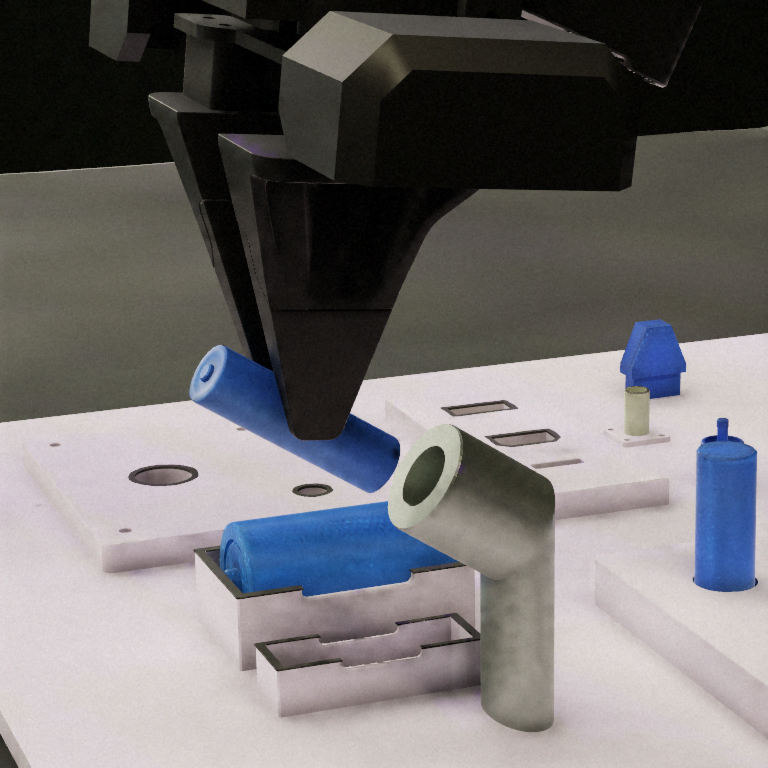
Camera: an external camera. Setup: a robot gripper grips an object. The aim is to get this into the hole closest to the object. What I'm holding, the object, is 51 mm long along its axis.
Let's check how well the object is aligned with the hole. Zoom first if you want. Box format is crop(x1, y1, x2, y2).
crop(150, 270, 500, 620)
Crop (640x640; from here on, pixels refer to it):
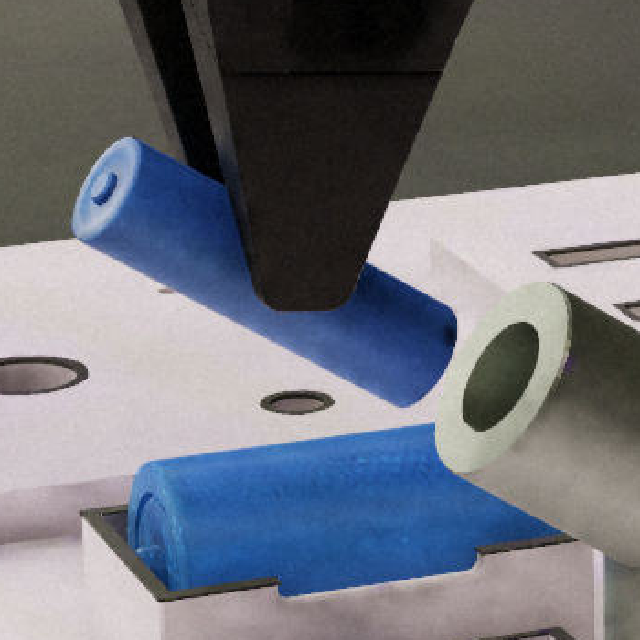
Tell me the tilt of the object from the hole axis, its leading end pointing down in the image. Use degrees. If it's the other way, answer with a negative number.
-1
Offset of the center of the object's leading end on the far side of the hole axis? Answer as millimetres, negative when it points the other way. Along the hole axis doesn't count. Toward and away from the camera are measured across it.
-2.0
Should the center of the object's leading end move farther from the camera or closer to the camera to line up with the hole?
farther
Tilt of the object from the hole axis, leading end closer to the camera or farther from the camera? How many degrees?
1 degree farther
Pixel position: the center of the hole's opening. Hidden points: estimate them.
[500, 376]
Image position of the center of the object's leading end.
[426, 358]
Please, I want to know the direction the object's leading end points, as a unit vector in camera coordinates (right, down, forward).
[0.78, 0.43, 0.45]
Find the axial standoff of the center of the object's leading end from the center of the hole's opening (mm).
11.6
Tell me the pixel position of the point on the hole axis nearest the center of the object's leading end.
[429, 337]
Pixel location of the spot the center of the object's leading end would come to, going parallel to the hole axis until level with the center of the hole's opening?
[497, 397]
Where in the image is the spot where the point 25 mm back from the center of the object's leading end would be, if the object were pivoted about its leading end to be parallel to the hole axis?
[268, 272]
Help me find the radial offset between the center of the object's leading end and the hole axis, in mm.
3.3
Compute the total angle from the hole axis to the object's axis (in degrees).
2
